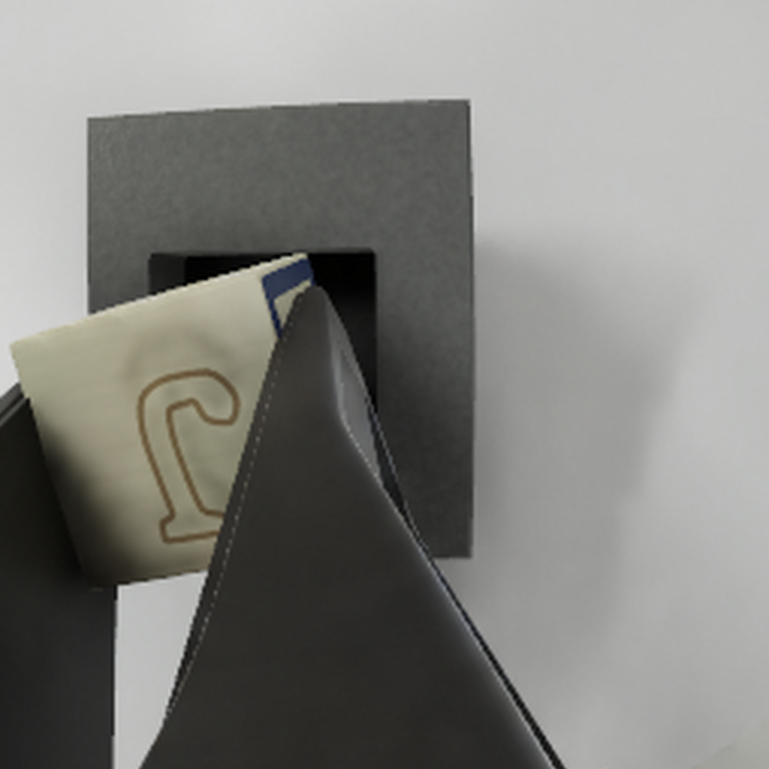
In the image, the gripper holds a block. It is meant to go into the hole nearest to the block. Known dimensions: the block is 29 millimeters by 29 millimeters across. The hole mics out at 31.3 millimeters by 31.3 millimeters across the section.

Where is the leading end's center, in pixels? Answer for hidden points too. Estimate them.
(234, 386)

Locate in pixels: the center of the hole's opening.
(260, 366)

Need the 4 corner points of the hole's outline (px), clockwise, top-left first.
(148, 252), (375, 247), (376, 482), (153, 475)

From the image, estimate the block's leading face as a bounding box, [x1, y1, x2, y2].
[105, 251, 368, 508]

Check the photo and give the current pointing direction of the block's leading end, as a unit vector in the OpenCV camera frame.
[0.20, -0.11, 0.97]

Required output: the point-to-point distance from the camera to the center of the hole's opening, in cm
12.4 cm

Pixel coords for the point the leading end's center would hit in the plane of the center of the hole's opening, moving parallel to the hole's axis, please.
(238, 383)

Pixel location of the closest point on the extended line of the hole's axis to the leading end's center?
(256, 368)

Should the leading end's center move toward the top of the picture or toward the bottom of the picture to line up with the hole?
Up

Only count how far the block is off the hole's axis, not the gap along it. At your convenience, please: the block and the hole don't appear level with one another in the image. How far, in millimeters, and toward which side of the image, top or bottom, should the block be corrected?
Toward the top, 2.5 mm

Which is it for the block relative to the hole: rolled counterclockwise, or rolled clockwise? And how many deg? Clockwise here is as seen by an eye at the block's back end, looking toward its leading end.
15° counterclockwise

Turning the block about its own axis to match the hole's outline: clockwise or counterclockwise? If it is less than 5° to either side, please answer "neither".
Clockwise

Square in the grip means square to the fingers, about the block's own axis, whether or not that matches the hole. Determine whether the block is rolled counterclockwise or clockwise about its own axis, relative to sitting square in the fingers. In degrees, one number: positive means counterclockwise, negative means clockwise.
2

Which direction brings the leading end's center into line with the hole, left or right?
Right

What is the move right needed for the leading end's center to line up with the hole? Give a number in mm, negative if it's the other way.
3.0

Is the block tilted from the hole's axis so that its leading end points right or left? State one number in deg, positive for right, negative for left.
1

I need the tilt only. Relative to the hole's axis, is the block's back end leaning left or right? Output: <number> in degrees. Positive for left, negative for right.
1

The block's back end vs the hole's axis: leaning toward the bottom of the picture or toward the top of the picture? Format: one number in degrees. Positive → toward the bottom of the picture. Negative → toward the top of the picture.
5

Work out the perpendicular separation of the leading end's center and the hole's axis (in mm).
3.9
